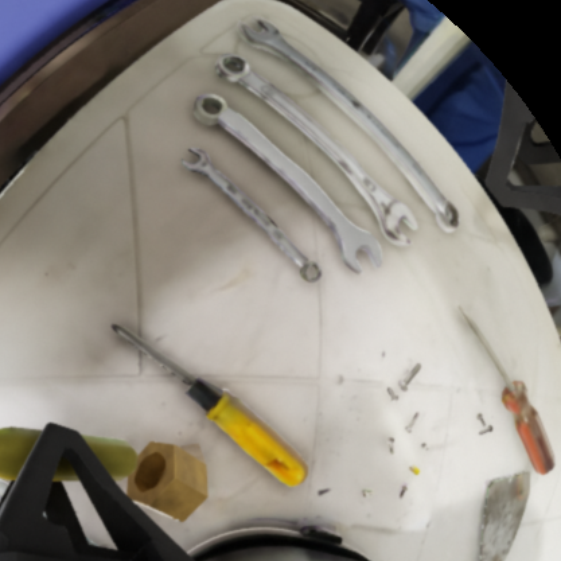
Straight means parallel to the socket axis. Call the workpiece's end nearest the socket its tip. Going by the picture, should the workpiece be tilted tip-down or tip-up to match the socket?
tip-down

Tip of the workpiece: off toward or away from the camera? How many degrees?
Away, 10°

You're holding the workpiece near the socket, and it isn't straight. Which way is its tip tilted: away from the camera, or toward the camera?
away

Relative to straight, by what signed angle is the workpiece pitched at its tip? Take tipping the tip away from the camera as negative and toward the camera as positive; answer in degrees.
-10°
